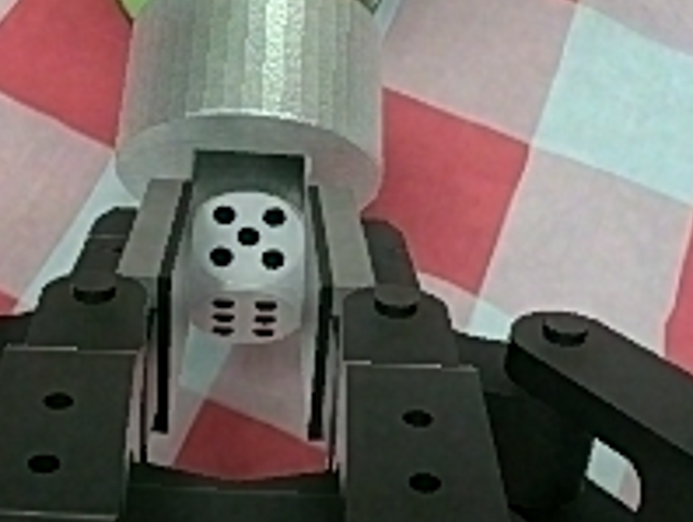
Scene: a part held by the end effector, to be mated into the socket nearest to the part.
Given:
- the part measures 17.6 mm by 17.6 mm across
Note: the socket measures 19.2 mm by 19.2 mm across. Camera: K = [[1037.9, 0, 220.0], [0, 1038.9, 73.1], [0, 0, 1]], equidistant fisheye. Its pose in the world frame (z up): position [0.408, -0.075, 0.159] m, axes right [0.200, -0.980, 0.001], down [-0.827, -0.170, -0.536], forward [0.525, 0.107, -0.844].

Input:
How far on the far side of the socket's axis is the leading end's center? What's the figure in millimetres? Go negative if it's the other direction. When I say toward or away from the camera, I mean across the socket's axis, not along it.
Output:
1.7
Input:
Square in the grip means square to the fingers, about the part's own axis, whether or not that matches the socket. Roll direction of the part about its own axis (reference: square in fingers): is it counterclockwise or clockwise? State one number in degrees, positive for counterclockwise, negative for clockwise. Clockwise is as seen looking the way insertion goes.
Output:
-0.2
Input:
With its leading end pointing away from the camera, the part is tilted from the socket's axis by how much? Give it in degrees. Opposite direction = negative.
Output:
10.0
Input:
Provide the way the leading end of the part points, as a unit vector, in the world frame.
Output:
[0.98, 0.14, -0.17]
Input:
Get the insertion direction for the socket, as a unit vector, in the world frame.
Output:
[0.99, 0.13, 0.00]
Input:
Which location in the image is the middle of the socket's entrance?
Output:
x=247, y=180
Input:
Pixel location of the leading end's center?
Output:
x=249, y=221
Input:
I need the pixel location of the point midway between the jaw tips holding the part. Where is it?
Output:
x=247, y=261
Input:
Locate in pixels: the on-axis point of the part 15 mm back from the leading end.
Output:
x=244, y=303
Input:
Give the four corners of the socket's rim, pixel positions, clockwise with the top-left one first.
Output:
x=185, y=147, x=312, y=156, x=303, y=209, x=189, y=202
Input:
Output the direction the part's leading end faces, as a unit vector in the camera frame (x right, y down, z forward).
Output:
[0.06, -0.74, 0.67]
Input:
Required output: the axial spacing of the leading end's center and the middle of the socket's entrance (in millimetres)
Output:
6.3 mm
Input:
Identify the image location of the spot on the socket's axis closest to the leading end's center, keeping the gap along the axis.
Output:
x=245, y=216
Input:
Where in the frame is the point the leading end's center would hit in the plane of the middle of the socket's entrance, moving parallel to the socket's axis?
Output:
x=251, y=185
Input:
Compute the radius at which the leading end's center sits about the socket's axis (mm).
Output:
1.9 mm
